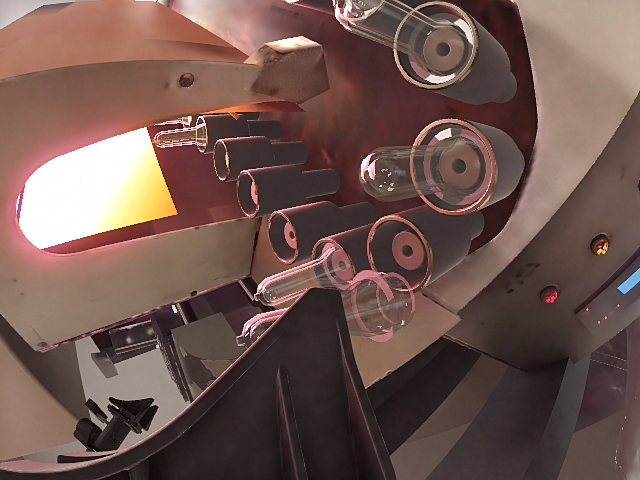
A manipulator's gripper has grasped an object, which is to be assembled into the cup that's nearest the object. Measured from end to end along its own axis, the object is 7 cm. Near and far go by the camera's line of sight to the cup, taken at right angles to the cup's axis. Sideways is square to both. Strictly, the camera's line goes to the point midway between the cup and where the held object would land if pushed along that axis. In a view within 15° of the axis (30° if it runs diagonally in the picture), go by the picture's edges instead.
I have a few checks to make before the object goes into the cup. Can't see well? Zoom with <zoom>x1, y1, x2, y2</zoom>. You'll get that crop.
<zoom>170, 90, 560, 480</zoom>
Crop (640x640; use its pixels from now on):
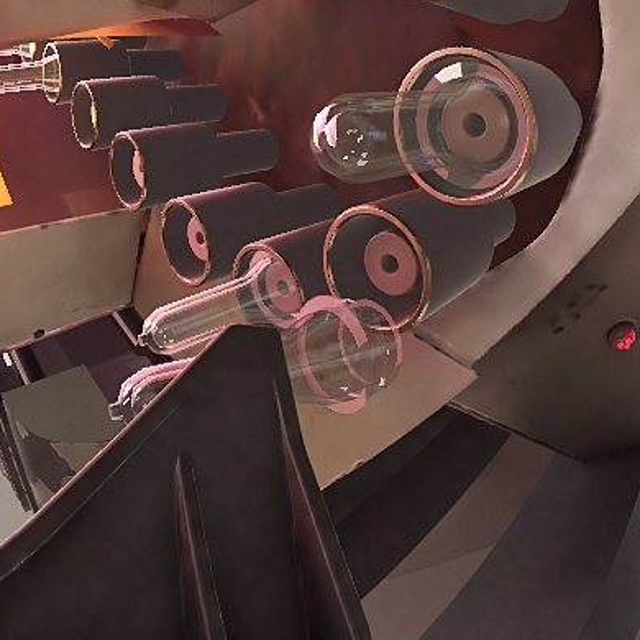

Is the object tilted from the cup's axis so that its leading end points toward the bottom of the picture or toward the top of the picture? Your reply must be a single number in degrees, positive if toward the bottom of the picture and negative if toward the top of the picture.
10

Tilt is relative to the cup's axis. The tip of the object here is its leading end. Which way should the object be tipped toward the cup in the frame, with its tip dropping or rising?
rising

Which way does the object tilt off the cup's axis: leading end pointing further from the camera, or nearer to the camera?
nearer

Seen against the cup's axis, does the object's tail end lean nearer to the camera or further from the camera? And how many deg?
4 degrees further

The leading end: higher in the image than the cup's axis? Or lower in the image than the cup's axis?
lower

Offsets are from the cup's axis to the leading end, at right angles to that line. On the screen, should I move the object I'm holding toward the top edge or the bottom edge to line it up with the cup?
top
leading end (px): (368, 344)
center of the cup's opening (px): (372, 272)
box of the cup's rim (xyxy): [328, 215, 422, 327]
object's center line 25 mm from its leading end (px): (293, 367)
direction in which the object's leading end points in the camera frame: [0.87, -0.11, 0.49]
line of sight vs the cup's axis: 41 degrees
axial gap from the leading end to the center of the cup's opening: 12.7 mm
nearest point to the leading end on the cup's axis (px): (344, 285)
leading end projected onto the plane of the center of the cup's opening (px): (394, 328)
